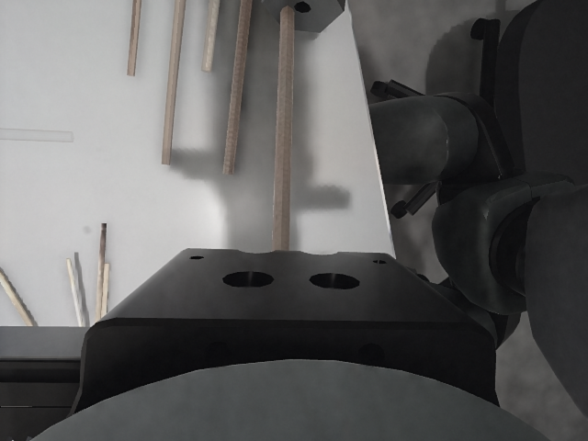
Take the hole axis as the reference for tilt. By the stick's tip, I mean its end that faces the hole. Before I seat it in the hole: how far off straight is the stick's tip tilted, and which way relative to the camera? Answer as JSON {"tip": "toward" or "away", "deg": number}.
{"tip": "away", "deg": 13}

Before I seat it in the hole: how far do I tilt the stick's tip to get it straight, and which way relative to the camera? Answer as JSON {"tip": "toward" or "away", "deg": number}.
{"tip": "toward", "deg": 13}

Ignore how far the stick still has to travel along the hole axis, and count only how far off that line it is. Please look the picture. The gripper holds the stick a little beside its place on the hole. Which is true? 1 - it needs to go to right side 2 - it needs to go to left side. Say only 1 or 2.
1

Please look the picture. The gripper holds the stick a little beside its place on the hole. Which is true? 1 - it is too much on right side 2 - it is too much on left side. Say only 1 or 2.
2

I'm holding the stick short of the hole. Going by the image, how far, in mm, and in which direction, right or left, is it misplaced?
8 mm, left

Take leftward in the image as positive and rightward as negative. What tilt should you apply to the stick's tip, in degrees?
-4°

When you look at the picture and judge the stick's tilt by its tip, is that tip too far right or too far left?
The tip is too far left.

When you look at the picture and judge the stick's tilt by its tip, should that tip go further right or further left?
The tip should go further right.
